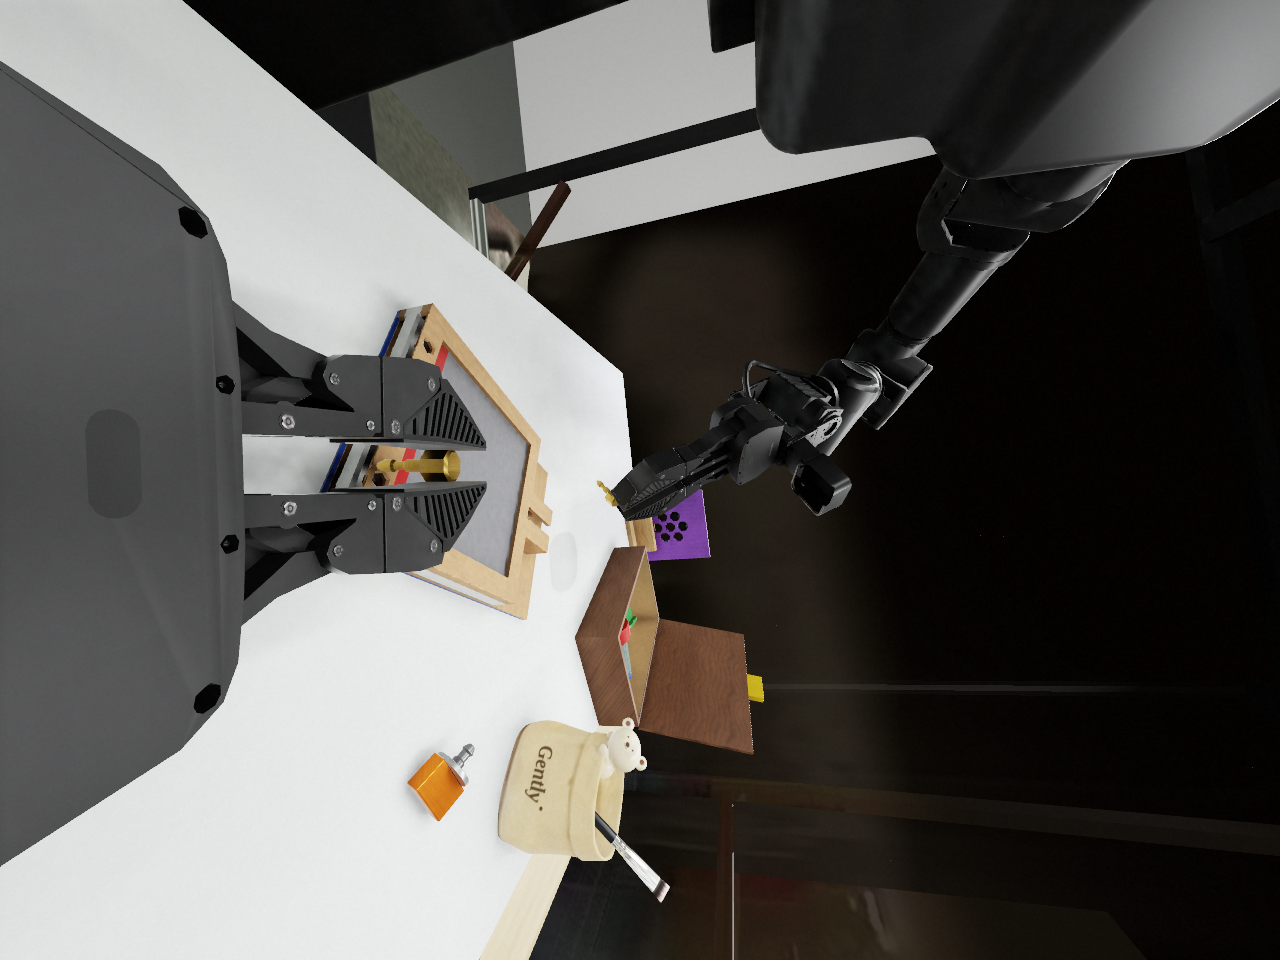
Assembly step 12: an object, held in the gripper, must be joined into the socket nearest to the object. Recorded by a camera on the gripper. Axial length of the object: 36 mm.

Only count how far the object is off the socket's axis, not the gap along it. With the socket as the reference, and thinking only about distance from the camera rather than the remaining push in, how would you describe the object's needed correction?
Further from the camera
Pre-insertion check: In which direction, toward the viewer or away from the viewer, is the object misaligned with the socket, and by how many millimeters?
Toward the viewer, 2 mm
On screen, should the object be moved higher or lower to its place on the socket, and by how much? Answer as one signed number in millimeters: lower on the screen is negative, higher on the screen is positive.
-7 mm
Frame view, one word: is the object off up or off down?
up
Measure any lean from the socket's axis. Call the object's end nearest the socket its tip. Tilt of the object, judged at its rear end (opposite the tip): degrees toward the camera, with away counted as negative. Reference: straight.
-10°
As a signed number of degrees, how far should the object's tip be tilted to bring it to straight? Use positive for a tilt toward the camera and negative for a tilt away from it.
-10°
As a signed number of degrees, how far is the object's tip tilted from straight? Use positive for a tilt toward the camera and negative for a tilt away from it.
+10°
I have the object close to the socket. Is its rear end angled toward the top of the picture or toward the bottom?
Bottom
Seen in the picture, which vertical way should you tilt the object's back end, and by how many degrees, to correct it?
Up, 7°
